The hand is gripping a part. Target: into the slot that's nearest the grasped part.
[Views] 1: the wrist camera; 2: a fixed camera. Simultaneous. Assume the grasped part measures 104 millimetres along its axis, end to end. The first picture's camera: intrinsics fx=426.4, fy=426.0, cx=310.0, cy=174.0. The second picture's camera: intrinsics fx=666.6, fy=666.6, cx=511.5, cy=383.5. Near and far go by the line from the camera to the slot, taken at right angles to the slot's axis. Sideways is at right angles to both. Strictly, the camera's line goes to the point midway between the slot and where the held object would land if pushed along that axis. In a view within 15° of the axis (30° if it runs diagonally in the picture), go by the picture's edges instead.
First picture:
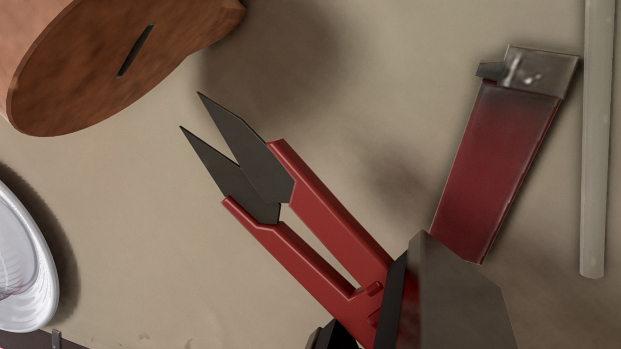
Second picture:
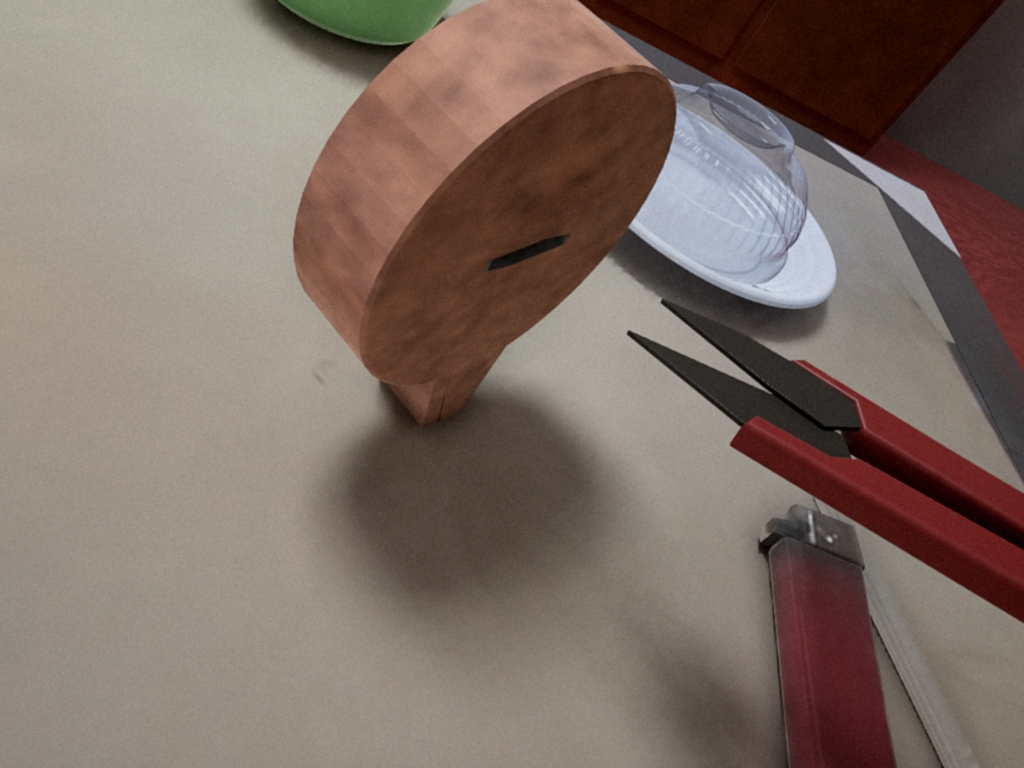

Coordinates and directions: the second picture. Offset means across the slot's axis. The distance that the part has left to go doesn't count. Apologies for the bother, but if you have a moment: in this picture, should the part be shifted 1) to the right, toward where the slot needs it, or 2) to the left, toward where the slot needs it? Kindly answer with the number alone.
2
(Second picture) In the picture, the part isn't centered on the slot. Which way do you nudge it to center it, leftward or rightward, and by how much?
Leftward, 6.3 mm
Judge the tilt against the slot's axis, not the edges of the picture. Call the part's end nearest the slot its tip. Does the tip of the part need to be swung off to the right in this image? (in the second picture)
Yes.
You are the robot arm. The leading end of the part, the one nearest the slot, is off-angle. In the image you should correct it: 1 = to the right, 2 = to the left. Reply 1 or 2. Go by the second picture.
1
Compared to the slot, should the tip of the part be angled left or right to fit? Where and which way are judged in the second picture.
Right.
